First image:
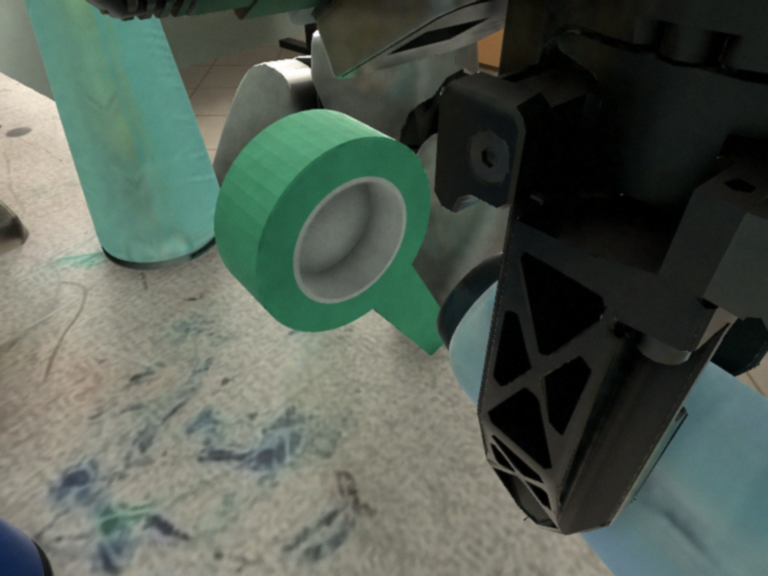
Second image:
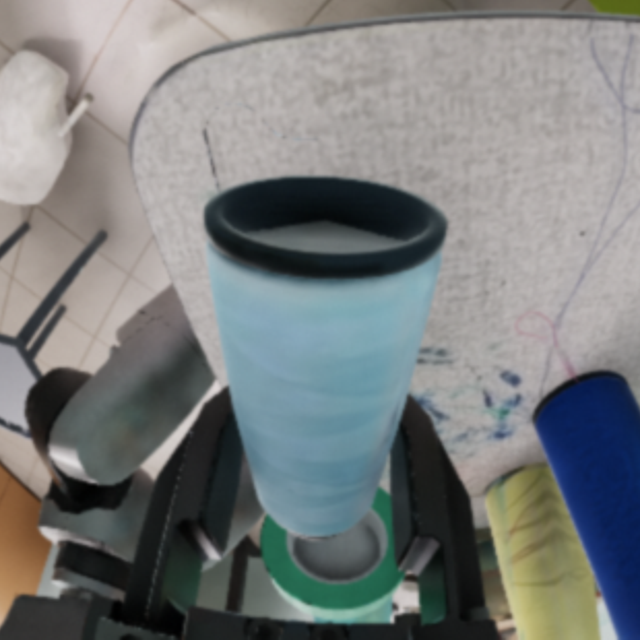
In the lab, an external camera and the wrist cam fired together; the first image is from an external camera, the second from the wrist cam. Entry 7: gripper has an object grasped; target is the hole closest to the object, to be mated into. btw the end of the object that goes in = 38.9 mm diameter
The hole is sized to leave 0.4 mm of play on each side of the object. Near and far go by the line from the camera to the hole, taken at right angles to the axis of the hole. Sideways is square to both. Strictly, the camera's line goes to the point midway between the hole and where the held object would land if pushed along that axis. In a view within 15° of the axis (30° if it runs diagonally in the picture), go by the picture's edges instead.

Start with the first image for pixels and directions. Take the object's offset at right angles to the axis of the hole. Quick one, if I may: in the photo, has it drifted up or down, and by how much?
Up, 8.2 mm
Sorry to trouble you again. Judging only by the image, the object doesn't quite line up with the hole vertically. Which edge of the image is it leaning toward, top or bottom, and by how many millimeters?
Top, 8.2 mm
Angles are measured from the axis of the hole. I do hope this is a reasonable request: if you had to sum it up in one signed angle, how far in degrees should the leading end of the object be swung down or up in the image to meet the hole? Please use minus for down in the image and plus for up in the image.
-6.9°
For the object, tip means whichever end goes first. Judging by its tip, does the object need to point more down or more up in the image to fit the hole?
down
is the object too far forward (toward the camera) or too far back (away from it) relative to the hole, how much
too far back, 2.1 mm
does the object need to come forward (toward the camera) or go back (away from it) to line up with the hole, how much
forward, 2.1 mm
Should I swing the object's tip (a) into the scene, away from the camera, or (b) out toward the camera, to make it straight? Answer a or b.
a
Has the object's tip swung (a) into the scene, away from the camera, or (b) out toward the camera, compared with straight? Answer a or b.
b
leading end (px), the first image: (474, 293)
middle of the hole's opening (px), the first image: (353, 243)
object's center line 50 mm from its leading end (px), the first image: (638, 441)
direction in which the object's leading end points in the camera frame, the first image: [-0.61, -0.62, 0.49]
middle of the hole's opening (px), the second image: (337, 538)
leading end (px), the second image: (315, 507)
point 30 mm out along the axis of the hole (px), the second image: (337, 512)
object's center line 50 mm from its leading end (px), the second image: (317, 409)
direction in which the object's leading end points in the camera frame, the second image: [-0.08, 0.92, 0.39]
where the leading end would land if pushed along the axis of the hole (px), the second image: (318, 545)
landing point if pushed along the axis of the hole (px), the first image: (373, 224)
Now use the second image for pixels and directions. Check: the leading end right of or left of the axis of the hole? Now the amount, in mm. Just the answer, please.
left, 7.8 mm
